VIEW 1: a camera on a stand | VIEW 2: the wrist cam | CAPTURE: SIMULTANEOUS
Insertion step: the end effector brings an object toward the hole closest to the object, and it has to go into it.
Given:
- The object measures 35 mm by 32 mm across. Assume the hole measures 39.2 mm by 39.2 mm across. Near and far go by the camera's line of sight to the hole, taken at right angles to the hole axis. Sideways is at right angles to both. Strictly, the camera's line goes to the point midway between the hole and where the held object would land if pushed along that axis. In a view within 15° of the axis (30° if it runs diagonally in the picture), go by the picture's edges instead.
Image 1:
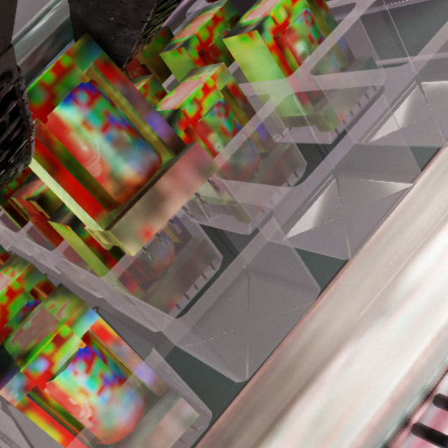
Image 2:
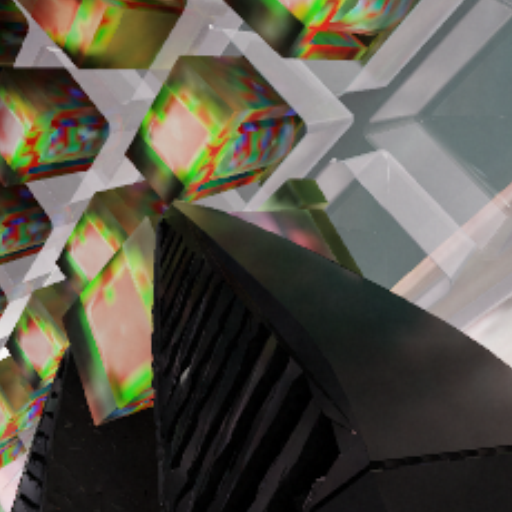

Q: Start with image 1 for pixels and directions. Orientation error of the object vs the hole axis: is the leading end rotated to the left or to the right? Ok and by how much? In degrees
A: Right, 4°
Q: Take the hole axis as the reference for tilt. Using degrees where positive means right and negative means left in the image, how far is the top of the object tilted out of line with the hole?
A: -4°
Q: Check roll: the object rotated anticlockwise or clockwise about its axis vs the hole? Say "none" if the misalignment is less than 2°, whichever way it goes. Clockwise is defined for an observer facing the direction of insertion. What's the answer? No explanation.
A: Clockwise
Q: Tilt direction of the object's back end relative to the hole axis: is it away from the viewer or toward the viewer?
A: Away
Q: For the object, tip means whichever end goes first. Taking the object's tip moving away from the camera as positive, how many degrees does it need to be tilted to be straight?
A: 14°
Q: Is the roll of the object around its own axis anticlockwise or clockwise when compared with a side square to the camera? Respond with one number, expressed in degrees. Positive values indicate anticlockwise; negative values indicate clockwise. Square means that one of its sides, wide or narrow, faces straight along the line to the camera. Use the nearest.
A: 13
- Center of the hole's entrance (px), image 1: (187,250)
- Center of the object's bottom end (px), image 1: (168,224)
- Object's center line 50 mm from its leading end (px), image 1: (43,90)
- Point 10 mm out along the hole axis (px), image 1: (168,227)
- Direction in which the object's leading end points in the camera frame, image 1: [0.69, 0.69, 0.22]
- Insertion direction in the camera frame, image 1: [0.61, 0.65, 0.45]
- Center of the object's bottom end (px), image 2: (319,283)
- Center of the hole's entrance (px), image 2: (337,270)
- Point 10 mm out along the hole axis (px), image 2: (319,283)
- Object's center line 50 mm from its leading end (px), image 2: (131,323)
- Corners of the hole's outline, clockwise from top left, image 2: (334,153), (459,289), (340,378), (241,255)
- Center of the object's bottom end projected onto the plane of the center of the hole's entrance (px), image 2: (339,269)
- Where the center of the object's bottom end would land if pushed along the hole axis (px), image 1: (189,249)
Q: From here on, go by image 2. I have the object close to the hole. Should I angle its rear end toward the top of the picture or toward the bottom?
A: Bottom
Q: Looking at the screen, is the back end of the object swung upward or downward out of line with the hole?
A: upward
